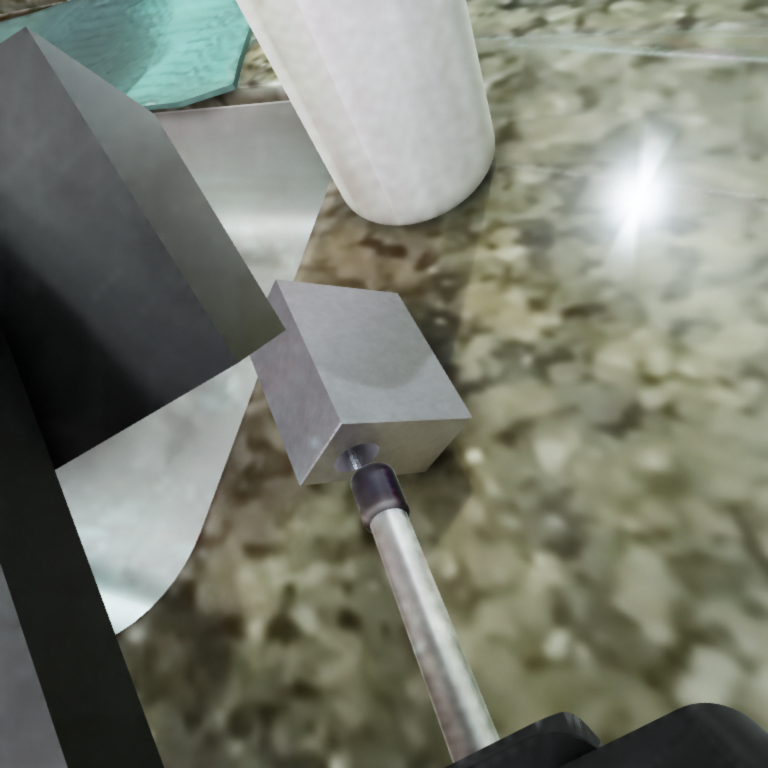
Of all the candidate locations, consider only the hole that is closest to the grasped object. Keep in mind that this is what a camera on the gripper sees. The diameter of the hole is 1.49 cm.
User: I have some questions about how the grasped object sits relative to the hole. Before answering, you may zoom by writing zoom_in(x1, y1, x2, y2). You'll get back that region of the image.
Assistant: zoom_in(250, 430, 470, 650)
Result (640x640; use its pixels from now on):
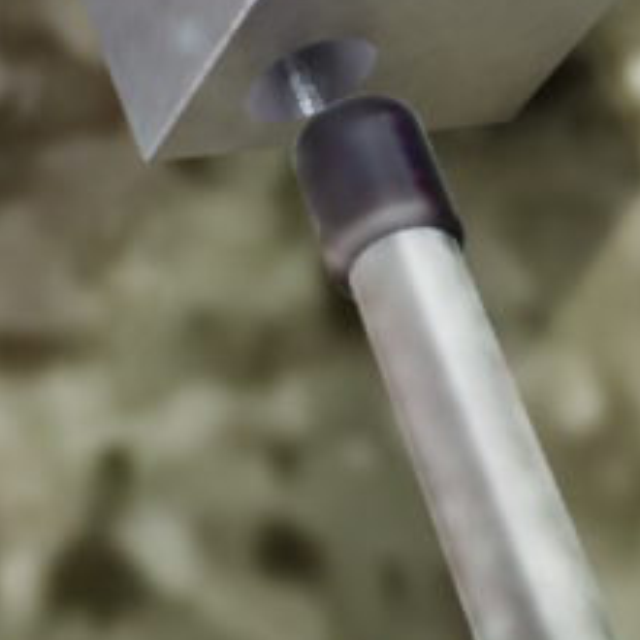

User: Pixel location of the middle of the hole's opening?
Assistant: [310, 80]

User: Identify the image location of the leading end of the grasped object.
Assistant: [353, 134]

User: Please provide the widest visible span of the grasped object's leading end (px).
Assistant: 134 px

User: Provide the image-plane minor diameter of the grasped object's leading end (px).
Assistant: 83 px

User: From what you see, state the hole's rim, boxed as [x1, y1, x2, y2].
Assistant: [244, 37, 376, 121]

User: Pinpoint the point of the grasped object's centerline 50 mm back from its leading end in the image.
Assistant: [516, 570]

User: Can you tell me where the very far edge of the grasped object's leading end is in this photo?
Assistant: [369, 172]

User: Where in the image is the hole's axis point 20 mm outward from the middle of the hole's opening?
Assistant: [386, 245]

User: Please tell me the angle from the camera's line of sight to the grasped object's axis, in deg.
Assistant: 51 degrees

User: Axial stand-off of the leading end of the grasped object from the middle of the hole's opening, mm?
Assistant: 6 mm

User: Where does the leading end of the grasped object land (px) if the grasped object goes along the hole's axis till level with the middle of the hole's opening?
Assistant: [332, 88]

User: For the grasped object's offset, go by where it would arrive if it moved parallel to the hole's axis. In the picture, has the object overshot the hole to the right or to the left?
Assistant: It has overshot to the right.

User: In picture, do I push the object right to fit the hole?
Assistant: No

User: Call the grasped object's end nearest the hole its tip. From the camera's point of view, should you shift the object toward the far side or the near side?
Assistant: The near side

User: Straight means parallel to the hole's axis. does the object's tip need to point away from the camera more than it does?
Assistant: no

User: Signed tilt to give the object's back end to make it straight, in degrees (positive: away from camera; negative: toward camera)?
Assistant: +14°
